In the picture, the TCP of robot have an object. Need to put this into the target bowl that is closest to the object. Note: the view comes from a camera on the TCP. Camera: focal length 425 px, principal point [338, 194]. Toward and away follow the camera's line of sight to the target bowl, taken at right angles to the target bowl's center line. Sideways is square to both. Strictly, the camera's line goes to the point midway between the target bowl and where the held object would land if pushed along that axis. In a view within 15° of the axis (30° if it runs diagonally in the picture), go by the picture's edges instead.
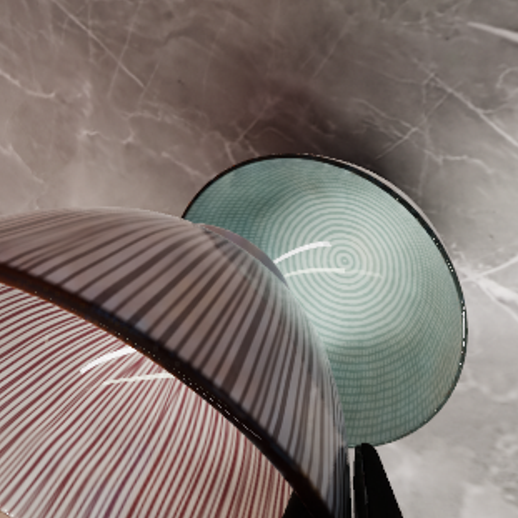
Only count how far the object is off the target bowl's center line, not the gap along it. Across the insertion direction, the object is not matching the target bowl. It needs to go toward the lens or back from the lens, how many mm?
Toward the lens, 2.0 mm.
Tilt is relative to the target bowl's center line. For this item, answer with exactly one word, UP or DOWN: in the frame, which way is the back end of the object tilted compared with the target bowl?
DOWN
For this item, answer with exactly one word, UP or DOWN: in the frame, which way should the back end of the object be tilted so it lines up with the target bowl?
UP
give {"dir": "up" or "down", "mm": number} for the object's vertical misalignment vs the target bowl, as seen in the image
{"dir": "up", "mm": 24.3}
